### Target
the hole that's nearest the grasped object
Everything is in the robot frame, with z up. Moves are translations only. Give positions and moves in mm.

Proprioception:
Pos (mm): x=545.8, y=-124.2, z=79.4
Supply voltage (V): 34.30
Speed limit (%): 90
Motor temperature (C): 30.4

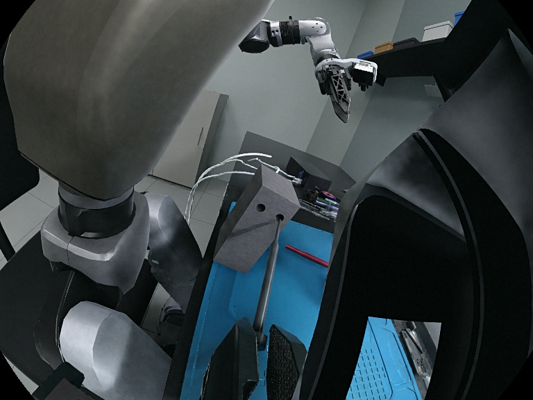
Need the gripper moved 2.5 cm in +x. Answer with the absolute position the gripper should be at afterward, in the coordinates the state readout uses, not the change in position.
x=570.8, y=-124.2, z=79.4
